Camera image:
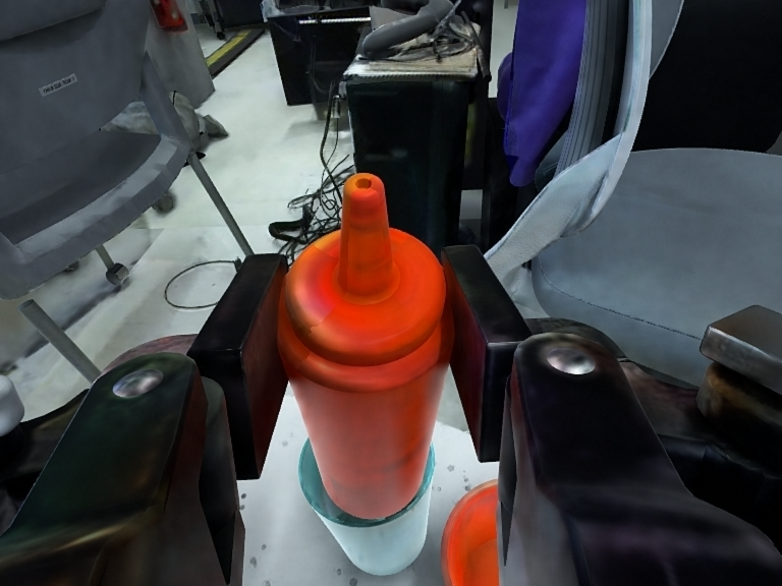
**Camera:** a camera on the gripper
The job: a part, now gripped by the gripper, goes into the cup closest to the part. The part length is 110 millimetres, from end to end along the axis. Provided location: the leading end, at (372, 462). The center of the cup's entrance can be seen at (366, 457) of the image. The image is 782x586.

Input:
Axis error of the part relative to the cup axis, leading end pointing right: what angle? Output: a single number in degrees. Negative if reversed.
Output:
-3.8
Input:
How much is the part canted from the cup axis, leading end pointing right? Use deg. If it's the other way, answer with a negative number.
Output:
-3.8
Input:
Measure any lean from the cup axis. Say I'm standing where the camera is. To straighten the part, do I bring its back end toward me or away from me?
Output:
Away
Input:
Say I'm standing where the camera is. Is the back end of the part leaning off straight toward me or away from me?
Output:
Toward
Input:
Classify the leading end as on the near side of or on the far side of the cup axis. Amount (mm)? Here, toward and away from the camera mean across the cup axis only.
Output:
Near side, 8 mm
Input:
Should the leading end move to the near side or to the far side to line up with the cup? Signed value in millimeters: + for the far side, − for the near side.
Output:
8
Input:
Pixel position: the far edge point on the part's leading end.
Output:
(362, 414)
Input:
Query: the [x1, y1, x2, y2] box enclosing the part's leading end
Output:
[320, 413, 423, 519]
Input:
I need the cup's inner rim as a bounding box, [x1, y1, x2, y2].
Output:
[302, 403, 431, 523]
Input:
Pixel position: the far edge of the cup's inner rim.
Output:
(354, 404)
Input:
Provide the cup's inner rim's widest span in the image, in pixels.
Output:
132 px
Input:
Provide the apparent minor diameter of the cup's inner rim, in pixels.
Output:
116 px
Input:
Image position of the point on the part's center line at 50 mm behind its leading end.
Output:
(374, 405)
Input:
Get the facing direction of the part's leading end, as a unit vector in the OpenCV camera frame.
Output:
[-0.04, 0.58, 0.81]
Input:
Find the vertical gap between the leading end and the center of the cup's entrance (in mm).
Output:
10 mm
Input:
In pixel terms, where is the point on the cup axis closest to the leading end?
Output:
(363, 442)
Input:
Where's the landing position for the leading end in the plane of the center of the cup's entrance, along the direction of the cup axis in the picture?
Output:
(376, 477)
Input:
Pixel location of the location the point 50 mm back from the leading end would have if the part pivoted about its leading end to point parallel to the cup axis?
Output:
(350, 365)
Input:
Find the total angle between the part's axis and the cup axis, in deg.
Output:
14.8°
